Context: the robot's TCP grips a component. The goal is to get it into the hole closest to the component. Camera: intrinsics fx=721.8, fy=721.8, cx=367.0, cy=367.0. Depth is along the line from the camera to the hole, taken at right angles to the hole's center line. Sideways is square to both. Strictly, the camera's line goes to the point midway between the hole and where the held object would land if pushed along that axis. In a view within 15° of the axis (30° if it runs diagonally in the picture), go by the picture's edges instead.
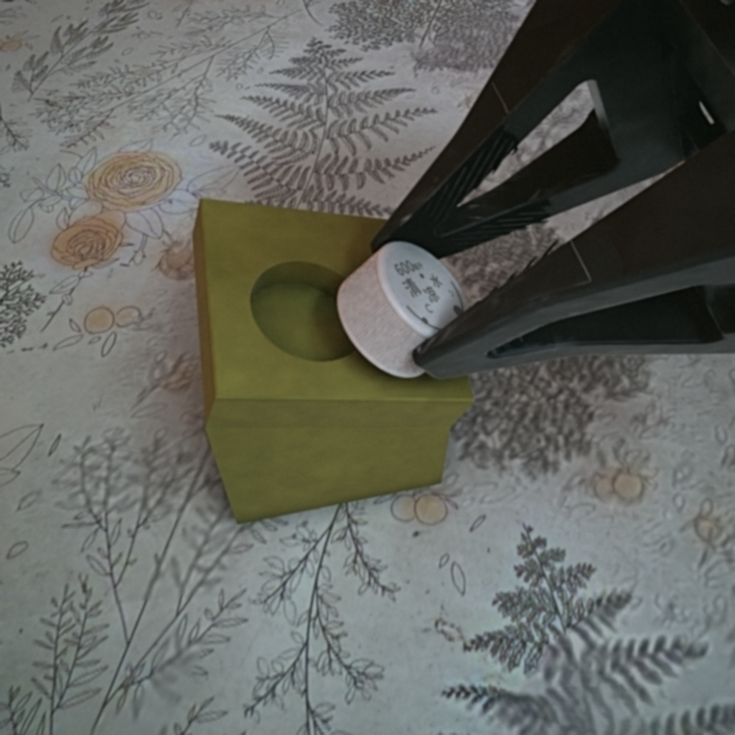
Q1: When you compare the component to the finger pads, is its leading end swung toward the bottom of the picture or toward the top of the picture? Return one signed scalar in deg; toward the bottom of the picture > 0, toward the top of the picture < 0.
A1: 0
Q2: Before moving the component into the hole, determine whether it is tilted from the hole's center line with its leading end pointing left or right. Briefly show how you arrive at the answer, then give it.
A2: Leading end at (386, 325)
10 mm back along its center line: (412, 302)
If it were straight, that would be at (401, 300)
The difference has a component of 11.1 px right
At about 4.31 px/mm, that's 11.1 / 4.31 = 2.6 mm
Its rear end leans asin(2.6 / 10) = 15° that way, so its leading end points left
So: left
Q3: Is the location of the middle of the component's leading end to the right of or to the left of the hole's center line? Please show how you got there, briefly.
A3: Leading end at (386, 325), hole at (310, 309)
Gap along the axis ≈ 6.0 mm
Pushed straight in, it lands at (377, 338)
Its miss has a component of 72.6 px right
Scale that way ≈ 4.06 px/mm
Offset = 72.6 / 4.06 = 17.9 mm
So: right
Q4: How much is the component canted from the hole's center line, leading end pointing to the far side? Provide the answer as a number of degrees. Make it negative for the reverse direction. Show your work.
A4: Leading end at (386, 325)
10 mm back along its center line: (412, 302)
If it were straight, that would be at (401, 300)
The difference has a component of 5.6 px to the far side
At about 3.13 px/mm, that's 5.6 / 3.13 = 1.8 mm
Its rear end leans asin(1.8 / 10) = 10° that way, so its leading end points to the near side
So: -10
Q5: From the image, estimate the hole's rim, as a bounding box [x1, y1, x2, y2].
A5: [250, 261, 368, 361]
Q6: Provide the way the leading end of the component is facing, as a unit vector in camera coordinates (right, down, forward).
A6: [-0.60, 0.49, 0.62]
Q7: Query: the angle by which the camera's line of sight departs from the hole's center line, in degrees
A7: 40
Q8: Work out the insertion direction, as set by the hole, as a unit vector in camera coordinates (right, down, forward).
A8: [-0.33, 0.52, 0.79]
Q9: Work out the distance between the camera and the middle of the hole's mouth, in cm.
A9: 17.8 cm
